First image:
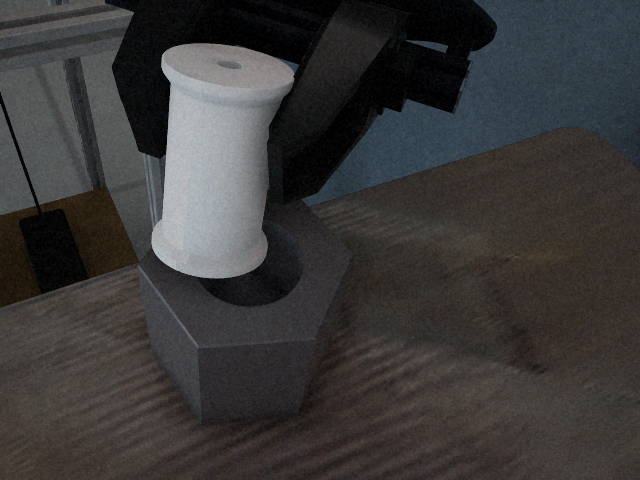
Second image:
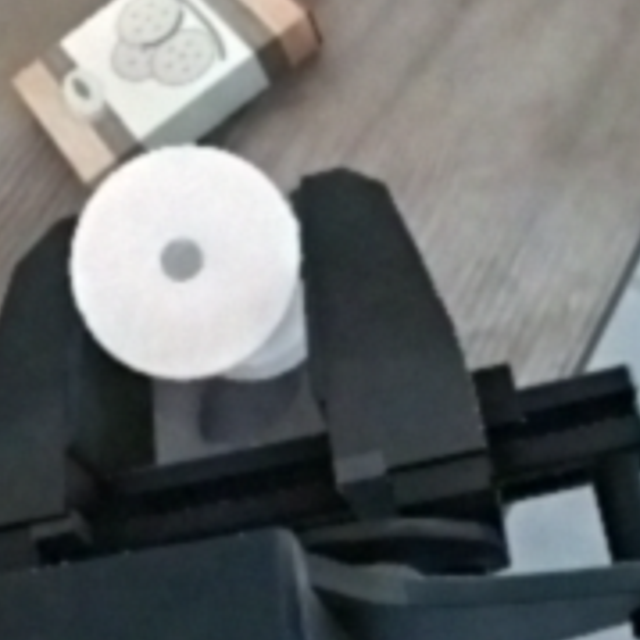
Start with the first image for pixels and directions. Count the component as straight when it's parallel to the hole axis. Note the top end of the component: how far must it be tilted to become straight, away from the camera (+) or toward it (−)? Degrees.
-20°
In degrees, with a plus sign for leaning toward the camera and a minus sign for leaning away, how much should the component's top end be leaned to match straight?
+20°
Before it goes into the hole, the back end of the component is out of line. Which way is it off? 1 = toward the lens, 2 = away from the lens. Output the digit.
2
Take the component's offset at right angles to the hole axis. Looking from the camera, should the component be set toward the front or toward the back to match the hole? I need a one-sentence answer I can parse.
It should be set toward the back.
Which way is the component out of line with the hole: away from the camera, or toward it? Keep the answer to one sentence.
It is out of line toward the camera.
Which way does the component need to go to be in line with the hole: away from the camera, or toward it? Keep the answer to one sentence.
It needs to go away from the camera.
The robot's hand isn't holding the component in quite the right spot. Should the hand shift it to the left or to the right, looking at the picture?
It should shift it to the right.
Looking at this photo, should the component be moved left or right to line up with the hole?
It should be moved right.
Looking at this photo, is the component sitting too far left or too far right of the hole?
It's sitting too far left.
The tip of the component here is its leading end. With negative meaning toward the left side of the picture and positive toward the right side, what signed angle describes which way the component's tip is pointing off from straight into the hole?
-5°
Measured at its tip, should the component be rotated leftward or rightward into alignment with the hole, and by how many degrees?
Rightward, 5°
